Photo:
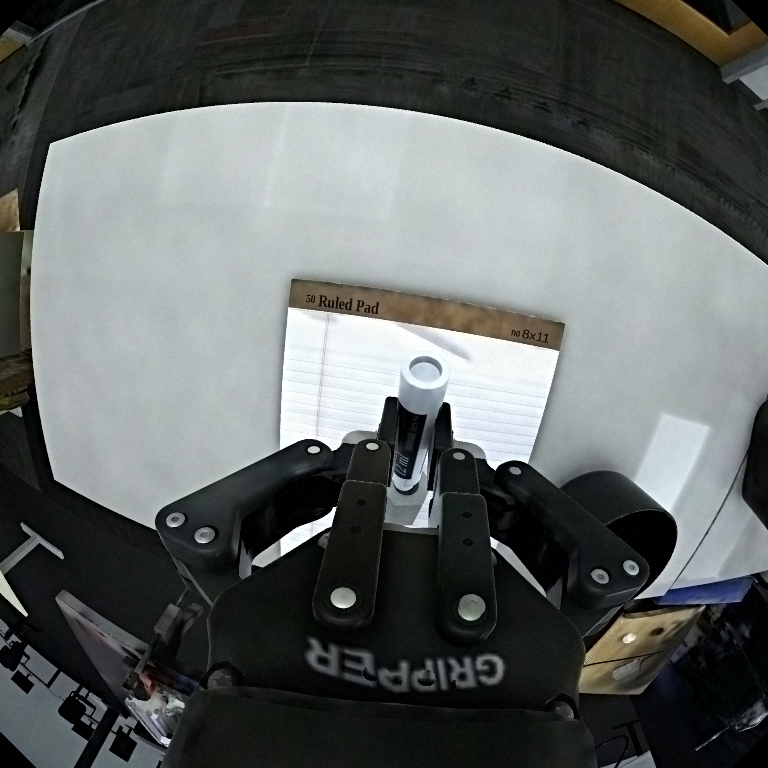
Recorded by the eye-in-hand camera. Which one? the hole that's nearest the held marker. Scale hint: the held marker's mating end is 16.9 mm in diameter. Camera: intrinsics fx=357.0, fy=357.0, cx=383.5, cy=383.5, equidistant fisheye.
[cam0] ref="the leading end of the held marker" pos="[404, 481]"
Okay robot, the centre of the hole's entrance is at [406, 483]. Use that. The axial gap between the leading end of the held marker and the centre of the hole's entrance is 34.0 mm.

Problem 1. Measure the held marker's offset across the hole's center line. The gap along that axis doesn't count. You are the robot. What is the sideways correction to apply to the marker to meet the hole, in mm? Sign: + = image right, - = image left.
+1.7 mm

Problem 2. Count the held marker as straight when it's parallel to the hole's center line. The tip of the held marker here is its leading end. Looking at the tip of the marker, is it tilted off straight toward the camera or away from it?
Away

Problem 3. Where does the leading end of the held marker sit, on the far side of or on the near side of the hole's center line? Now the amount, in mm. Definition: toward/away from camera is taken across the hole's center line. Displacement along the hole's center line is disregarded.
17.1 mm to the near side

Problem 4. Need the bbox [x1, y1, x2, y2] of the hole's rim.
[393, 472, 419, 495]

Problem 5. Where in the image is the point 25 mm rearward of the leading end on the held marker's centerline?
[407, 464]

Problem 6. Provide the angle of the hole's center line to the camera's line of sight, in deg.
28

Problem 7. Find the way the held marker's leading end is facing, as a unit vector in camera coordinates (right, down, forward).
[-0.02, 0.61, 0.80]

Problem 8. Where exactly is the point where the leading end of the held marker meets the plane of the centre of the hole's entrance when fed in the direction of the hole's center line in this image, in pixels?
[396, 503]

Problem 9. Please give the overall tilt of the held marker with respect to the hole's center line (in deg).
7
